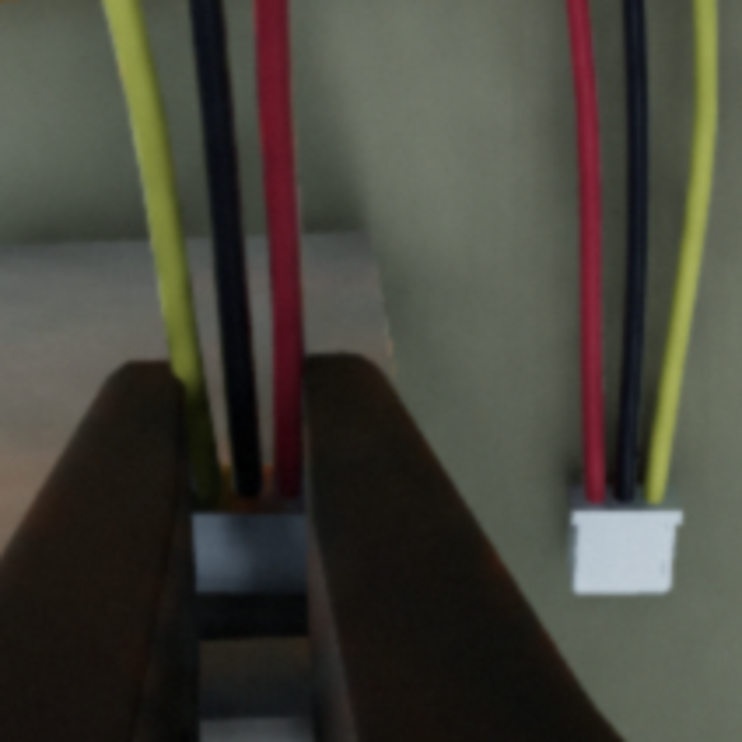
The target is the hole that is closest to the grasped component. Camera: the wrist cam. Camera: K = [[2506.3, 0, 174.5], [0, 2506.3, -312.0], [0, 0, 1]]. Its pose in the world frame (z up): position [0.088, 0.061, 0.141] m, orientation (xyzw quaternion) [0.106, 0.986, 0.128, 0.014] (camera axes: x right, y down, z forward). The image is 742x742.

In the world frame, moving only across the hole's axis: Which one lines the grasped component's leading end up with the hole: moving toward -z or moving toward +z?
-z

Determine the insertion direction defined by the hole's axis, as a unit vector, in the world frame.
[0.17, 0.98, 0.00]

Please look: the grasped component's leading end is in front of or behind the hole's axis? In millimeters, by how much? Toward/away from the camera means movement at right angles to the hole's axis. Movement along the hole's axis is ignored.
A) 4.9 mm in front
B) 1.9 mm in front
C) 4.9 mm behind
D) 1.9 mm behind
B

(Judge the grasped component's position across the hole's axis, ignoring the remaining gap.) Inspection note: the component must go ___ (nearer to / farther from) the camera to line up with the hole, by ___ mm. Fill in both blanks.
Farther from, 1.9 mm

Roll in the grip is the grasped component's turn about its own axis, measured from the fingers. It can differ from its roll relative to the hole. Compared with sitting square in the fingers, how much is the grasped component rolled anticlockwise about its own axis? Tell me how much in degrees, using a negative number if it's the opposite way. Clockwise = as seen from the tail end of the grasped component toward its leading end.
-2

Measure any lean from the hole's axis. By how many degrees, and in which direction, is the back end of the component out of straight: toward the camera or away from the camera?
22°, toward the camera

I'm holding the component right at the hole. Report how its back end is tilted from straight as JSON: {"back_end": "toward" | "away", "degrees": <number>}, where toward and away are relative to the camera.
{"back_end": "toward", "degrees": 22}

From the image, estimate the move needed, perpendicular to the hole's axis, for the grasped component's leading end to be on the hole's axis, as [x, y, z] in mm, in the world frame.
[-0.1, 0.0, -1.9]

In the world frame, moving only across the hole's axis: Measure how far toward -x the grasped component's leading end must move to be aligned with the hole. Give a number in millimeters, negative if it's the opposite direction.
0.1

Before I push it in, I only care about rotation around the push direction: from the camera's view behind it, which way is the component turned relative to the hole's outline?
Clockwise

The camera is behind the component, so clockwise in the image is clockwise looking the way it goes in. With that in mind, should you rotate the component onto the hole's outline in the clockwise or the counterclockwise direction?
Rotate it in the counterclockwise direction.
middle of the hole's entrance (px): (255, 607)
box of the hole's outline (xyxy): [163, 575, 351, 642]
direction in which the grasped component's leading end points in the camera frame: [0.04, 0.80, 0.59]
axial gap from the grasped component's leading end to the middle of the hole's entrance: 3.2 mm
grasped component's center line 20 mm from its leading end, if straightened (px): (237, 174)
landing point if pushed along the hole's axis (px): (254, 633)
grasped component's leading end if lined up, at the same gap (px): (253, 548)
